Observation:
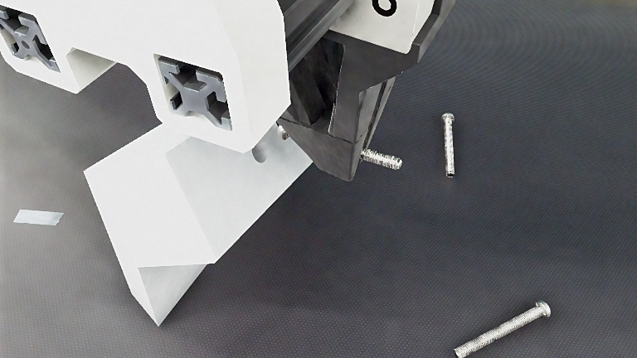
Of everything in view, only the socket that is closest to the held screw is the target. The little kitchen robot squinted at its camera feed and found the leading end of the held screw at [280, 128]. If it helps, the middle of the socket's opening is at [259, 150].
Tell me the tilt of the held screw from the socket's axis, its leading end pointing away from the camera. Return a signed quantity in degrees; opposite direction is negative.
-8

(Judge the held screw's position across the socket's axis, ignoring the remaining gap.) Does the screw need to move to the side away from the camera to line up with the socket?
No

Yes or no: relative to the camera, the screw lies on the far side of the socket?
Yes

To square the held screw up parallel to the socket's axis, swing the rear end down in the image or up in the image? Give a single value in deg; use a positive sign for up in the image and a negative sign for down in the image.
26

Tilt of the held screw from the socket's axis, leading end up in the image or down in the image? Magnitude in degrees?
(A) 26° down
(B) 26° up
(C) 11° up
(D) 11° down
B

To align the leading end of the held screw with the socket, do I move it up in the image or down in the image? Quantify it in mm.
down, 6 mm

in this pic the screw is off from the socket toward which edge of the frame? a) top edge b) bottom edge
a

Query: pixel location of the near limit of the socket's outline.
[252, 152]

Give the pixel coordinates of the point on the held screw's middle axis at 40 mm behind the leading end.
[392, 162]

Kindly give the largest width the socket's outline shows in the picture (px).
25 px

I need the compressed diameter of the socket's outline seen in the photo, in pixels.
15 px

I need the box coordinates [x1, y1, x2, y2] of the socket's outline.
[251, 138, 267, 163]

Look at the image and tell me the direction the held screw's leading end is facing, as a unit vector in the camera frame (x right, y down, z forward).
[-0.90, -0.30, 0.32]

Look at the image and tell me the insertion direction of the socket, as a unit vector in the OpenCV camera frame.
[-0.84, 0.12, 0.53]

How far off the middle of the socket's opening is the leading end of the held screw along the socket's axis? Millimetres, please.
5 mm

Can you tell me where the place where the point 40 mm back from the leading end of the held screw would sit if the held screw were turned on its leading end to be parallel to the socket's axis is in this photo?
[388, 104]

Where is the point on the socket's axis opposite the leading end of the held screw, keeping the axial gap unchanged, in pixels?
[272, 148]

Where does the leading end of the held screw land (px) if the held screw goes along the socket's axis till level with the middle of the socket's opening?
[267, 130]
